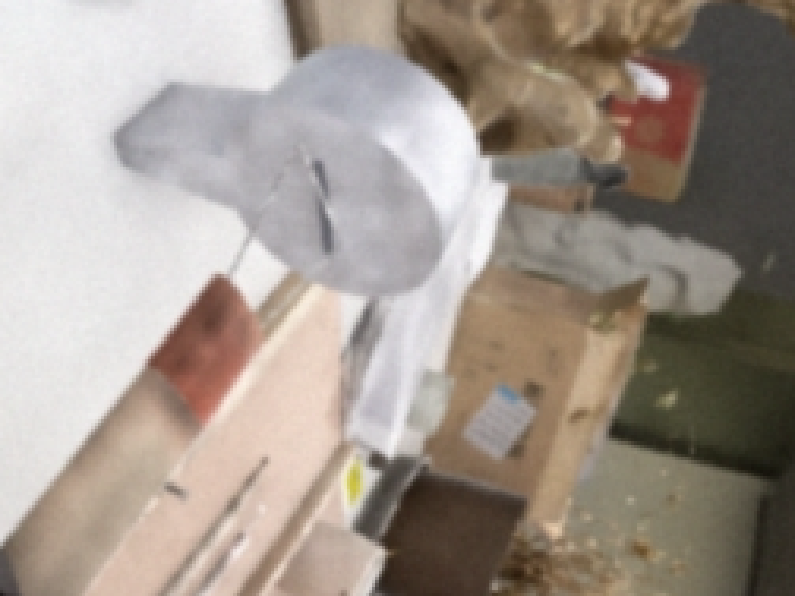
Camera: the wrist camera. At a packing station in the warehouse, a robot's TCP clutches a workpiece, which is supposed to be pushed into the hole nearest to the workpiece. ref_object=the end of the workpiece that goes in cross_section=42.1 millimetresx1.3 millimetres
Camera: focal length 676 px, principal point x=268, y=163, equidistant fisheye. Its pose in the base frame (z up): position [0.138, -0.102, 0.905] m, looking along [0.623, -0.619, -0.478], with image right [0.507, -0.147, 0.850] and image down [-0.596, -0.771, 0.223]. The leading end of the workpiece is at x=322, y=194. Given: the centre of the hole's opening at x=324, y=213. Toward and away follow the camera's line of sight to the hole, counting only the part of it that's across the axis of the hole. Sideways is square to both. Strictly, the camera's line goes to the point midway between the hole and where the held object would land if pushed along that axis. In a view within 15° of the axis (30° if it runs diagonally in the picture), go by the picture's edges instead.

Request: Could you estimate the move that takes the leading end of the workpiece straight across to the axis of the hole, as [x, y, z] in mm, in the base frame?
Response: [0.0, -12.2, -2.6]

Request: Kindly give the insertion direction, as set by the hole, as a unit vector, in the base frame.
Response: [1.00, 0.00, 0.00]

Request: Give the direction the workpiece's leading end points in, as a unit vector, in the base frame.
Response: [1.00, 0.01, 0.00]

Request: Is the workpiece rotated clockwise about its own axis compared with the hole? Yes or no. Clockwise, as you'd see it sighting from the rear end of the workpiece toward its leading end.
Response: no

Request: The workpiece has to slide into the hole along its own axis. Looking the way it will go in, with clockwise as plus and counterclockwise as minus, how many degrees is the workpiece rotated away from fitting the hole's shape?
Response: -14°

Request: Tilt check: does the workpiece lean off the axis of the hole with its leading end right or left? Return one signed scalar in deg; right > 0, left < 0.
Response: 0

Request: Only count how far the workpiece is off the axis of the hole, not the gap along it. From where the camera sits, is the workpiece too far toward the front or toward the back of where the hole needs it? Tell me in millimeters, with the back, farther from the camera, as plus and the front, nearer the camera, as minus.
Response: -11.9 mm

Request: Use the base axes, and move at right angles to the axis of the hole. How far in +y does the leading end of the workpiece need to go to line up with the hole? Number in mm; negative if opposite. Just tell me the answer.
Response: -12.2

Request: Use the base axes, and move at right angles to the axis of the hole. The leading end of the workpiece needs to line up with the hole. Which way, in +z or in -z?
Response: -z
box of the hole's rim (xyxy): [312, 159, 333, 259]
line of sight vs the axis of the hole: 52°
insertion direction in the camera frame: [0.51, -0.60, 0.62]
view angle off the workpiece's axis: 51°
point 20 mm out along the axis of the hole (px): x=295, y=254
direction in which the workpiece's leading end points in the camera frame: [0.50, -0.61, 0.62]
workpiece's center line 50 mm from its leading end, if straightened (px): x=237, y=310
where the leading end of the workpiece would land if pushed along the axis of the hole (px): x=328, y=187
